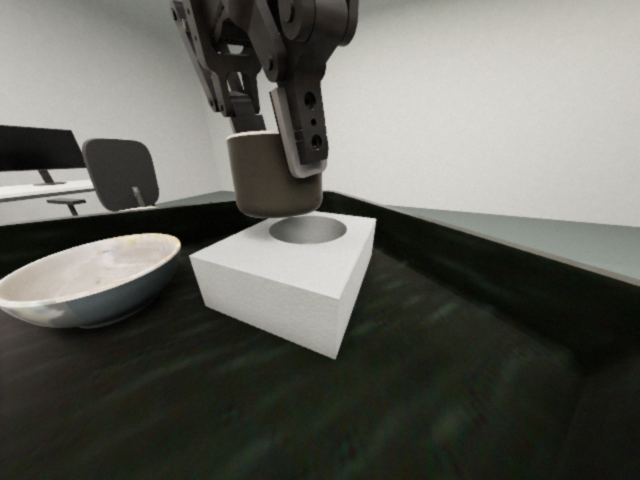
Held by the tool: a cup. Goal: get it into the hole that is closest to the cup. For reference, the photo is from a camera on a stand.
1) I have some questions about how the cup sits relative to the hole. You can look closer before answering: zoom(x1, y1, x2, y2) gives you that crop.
zoom(150, 30, 420, 300)
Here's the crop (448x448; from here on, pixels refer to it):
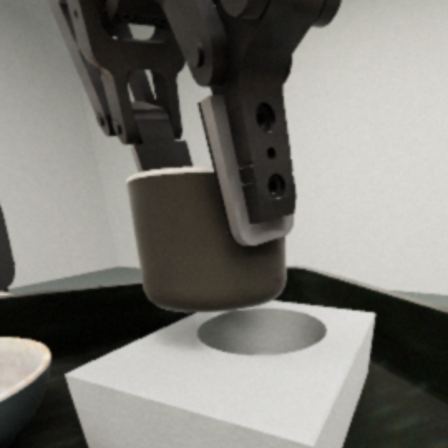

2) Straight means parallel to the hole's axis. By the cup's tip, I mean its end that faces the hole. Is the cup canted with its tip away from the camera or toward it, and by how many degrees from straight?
Tip toward the camera, 4°

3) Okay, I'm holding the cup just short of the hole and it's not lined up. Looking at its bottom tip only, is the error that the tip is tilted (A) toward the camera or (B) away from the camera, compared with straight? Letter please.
A

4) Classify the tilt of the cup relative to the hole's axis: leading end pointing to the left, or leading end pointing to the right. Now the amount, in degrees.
1° right

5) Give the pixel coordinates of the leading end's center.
(219, 299)

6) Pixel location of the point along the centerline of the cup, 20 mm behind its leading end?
(214, 249)

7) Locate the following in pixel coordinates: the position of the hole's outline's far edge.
(258, 308)

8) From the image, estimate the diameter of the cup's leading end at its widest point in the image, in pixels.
125

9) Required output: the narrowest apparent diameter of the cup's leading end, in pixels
24

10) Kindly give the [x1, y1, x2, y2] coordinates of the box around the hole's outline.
[197, 308, 326, 355]

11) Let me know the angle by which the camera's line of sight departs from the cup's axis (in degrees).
79

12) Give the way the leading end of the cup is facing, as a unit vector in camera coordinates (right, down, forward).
[0.03, 0.94, 0.35]

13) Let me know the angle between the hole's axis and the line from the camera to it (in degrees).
69

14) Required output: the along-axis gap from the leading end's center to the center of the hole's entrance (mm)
14

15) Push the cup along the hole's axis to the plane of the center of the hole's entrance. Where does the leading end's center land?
(222, 330)

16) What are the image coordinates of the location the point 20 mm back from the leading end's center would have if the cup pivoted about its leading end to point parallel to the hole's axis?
(215, 250)
